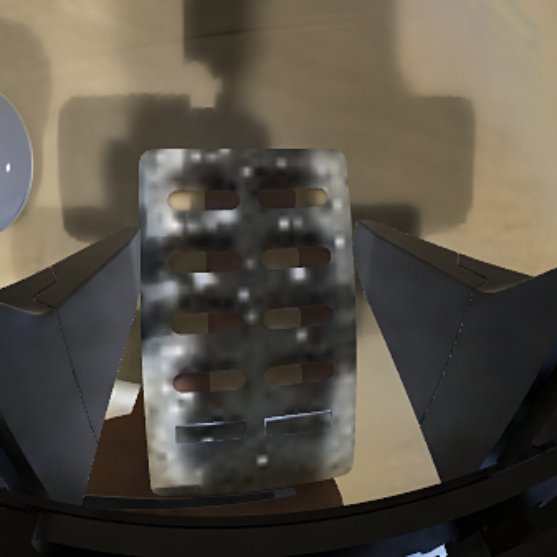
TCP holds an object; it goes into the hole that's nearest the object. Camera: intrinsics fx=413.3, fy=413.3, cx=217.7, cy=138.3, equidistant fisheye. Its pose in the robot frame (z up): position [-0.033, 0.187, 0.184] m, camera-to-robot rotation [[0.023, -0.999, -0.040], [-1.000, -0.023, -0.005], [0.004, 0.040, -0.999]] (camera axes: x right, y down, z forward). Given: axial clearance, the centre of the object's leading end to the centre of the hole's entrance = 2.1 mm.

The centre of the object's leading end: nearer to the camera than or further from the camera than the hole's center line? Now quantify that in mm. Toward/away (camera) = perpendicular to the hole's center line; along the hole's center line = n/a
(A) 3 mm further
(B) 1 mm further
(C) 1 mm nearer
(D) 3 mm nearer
A

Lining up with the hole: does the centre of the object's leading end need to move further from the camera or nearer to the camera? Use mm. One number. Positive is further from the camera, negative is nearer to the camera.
-3

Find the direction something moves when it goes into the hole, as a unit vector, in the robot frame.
[-1.00, -0.06, 0.00]

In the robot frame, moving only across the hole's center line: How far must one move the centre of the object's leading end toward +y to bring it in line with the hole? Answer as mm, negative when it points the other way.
25

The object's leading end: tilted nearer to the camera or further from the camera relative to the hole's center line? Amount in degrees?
nearer, 18°

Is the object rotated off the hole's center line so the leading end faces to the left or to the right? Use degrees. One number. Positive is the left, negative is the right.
1

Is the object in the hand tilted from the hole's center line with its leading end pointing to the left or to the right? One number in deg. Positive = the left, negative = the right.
1

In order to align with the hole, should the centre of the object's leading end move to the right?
no

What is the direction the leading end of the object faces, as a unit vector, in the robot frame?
[-0.95, -0.05, 0.31]

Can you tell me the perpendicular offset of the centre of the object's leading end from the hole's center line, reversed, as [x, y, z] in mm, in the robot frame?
[-1.5, 24.6, 4.1]

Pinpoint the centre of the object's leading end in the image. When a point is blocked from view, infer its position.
(255, 490)

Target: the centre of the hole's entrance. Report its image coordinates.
(169, 505)

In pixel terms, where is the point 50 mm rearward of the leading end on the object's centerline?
(253, 335)

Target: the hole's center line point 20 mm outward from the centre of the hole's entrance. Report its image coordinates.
(162, 463)

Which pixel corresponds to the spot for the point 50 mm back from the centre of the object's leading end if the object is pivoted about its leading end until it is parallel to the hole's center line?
(256, 358)

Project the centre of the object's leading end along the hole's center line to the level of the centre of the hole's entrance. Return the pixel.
(255, 494)
